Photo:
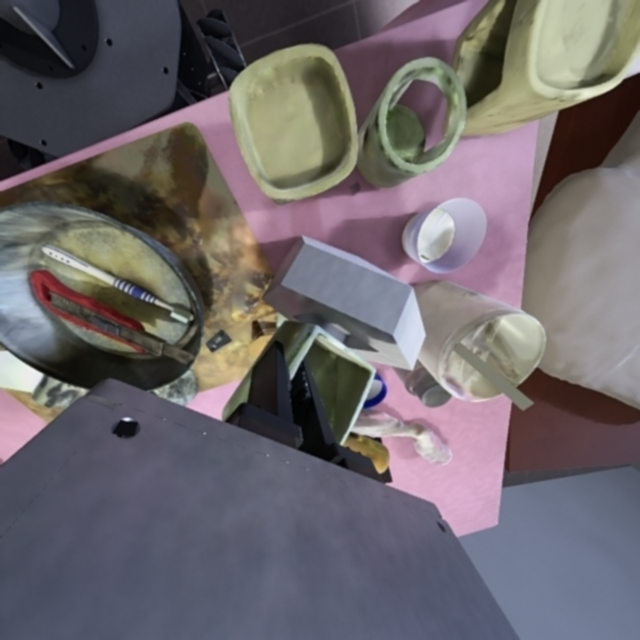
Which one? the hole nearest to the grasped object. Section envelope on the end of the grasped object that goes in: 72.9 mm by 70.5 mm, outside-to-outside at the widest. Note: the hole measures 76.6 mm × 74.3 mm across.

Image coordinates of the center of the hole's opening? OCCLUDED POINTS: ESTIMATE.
[331, 332]

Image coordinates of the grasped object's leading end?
[327, 342]

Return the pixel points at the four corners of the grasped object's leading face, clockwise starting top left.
[283, 318], [316, 323], [379, 370], [334, 353]

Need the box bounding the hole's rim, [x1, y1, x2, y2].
[289, 311, 382, 353]

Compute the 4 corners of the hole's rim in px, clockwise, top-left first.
[289, 315], [316, 311], [382, 353], [341, 347]

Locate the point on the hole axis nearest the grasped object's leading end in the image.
[325, 346]

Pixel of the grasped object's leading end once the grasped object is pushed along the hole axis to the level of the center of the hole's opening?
[335, 326]

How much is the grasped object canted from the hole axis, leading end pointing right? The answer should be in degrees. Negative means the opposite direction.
4

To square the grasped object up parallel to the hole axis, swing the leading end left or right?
Left

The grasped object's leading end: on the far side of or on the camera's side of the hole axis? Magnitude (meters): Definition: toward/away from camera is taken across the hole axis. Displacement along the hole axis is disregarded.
Unclear from this view: somewhere between 0.0360 m to the camera's side and 0.0150 m to the camera's side. I'd look again from closer, or from another side.

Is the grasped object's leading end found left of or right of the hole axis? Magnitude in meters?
0.0003 m right

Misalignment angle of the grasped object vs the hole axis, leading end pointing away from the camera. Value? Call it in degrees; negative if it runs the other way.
0

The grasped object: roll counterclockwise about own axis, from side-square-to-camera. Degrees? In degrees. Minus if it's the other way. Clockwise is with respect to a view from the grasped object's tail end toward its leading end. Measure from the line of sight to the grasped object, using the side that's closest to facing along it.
-31

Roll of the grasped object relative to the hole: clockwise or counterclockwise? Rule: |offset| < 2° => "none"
Clockwise
